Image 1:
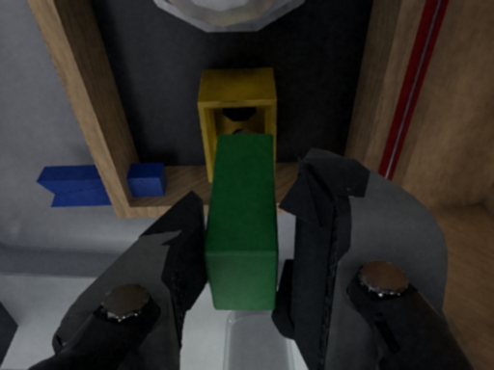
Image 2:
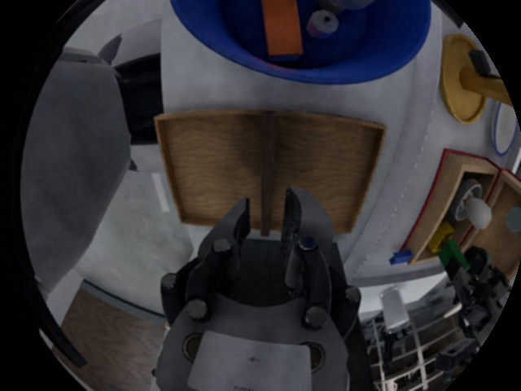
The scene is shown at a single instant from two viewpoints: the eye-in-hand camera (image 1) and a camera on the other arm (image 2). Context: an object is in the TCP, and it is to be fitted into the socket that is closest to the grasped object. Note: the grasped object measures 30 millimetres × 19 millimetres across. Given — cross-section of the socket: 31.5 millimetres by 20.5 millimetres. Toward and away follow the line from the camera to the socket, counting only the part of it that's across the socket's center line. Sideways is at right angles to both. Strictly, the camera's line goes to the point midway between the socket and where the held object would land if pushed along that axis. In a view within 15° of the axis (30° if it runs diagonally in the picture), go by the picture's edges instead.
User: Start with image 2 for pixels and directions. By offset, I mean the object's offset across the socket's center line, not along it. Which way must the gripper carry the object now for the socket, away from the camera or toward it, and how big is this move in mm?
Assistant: Toward the camera, 3.4 mm.

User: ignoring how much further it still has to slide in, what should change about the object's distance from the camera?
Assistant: make it closer
